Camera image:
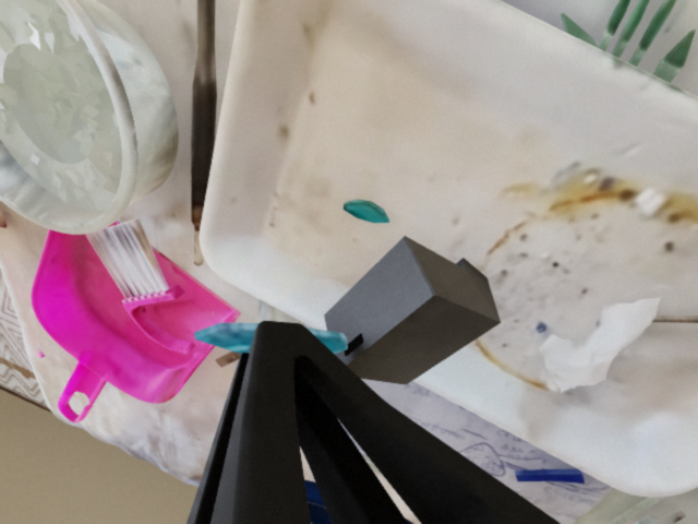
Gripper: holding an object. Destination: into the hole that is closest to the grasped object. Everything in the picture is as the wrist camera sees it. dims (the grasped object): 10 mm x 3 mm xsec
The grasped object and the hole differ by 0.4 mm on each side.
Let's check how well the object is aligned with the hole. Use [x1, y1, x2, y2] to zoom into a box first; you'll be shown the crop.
[290, 280, 400, 390]
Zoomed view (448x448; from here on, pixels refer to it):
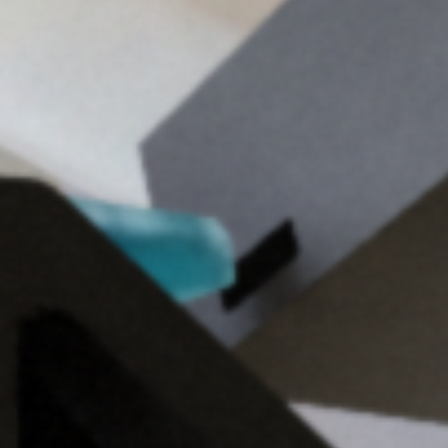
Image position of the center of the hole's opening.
(257, 266)
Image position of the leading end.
(231, 265)
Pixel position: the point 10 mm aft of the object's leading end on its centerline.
(139, 258)
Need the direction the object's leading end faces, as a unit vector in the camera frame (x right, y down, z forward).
[0.77, 0.22, 0.60]
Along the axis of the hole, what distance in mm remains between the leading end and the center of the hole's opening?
3.0 mm
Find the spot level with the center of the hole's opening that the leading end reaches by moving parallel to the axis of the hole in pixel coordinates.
(257, 271)
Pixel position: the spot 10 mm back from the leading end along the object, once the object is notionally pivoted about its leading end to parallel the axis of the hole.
(140, 245)
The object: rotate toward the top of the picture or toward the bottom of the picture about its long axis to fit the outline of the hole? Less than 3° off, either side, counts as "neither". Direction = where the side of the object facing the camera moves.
down
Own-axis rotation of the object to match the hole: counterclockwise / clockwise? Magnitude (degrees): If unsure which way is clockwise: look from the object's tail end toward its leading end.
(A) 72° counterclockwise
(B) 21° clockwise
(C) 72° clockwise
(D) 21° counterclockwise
B
